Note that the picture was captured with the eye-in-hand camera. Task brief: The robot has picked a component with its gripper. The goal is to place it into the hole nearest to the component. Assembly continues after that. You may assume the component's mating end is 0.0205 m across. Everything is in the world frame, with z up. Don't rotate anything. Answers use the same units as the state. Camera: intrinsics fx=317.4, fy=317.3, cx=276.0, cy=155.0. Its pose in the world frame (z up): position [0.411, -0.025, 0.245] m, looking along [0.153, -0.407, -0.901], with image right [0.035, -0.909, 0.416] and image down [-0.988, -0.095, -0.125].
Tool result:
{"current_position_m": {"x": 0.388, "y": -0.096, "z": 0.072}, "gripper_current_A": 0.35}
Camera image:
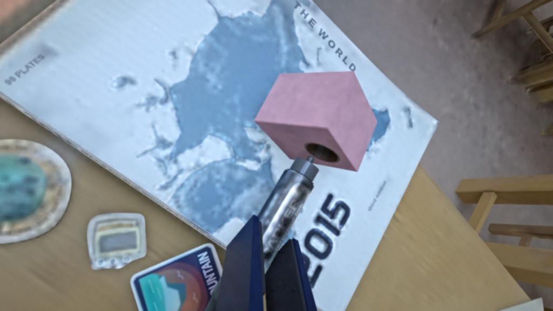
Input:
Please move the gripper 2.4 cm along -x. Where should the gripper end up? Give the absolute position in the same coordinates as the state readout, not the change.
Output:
{"x": 0.364, "y": -0.096, "z": 0.072}
